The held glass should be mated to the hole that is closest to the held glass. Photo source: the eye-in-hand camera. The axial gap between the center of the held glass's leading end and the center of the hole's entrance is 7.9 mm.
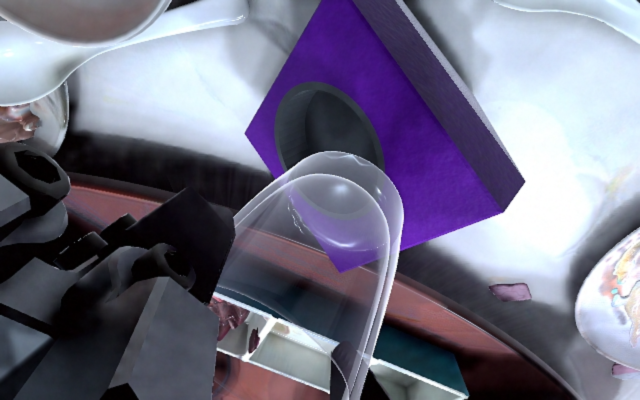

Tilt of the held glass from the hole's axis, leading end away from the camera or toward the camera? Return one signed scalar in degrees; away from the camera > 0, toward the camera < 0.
14
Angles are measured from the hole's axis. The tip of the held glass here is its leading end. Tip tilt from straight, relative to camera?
14° away from the camera.
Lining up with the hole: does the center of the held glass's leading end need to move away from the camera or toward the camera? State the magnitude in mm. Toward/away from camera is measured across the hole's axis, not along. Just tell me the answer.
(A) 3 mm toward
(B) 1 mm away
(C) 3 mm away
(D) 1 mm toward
C
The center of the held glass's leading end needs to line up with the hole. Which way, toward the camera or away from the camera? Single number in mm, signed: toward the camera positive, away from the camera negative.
-3
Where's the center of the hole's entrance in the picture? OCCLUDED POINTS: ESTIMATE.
(323, 156)
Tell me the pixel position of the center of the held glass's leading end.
(342, 205)
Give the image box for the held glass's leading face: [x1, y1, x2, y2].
[288, 149, 404, 252]
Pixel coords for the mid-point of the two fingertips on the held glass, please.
(286, 284)
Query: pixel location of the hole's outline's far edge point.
(292, 179)
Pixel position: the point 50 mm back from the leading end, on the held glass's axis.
(285, 301)
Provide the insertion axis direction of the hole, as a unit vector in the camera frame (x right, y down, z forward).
[0.66, -0.43, 0.62]
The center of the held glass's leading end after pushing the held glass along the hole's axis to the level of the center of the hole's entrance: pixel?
(354, 197)
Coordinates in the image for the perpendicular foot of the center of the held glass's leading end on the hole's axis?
(310, 162)
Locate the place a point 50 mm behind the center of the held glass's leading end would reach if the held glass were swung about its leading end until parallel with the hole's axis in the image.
(241, 276)
